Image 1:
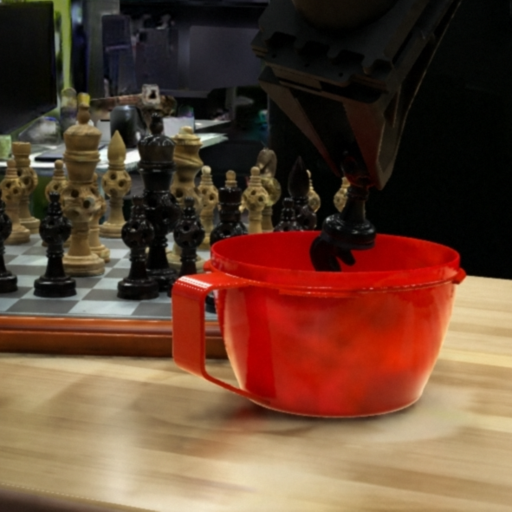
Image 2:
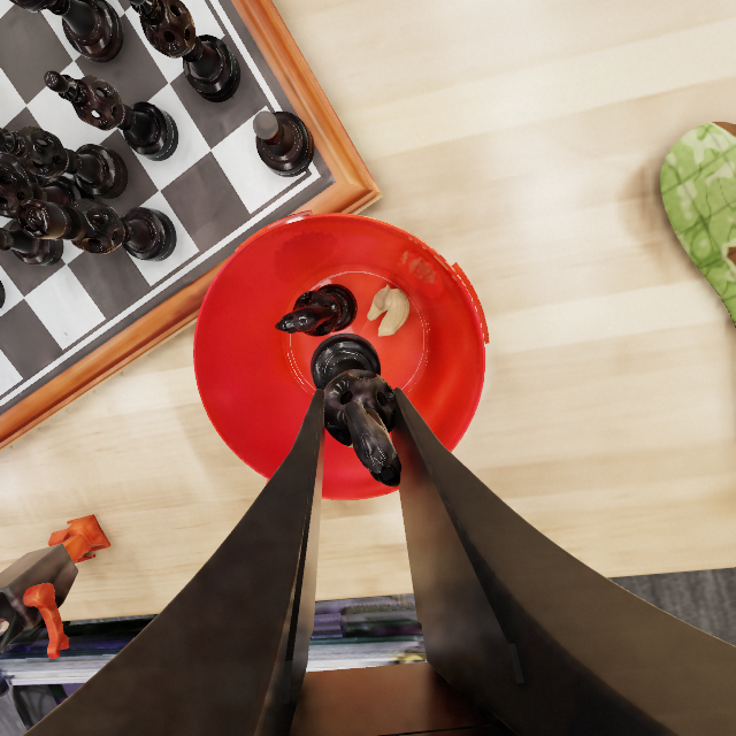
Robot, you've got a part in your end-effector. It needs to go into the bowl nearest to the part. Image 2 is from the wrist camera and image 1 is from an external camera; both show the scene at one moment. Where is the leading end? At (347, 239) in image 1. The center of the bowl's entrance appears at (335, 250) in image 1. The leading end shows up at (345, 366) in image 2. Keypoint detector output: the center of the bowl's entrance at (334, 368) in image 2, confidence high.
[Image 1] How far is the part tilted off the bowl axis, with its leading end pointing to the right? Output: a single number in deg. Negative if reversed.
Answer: -9.3
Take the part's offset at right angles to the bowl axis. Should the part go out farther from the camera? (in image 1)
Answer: Yes
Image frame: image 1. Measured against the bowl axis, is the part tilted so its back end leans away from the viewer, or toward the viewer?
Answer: Toward
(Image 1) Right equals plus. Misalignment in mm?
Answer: 6.4 mm
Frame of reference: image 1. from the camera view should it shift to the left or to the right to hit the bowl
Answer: to the left
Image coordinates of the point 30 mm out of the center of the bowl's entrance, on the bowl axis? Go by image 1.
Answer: (337, 196)
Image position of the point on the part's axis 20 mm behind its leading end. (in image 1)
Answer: (354, 206)
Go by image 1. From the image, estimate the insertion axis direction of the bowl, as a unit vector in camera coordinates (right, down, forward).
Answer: [-0.03, 0.99, 0.16]
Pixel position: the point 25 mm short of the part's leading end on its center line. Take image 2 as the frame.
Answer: (351, 386)
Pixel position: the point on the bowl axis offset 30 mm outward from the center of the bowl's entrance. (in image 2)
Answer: (321, 386)
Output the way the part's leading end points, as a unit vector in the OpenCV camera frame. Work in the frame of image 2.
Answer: [-0.15, -0.30, 0.94]
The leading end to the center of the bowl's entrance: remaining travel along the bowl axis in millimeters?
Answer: 6.2 mm
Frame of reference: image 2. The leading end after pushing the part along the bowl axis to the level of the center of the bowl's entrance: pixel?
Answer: (347, 363)
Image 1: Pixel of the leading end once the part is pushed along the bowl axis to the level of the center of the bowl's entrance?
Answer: (347, 251)
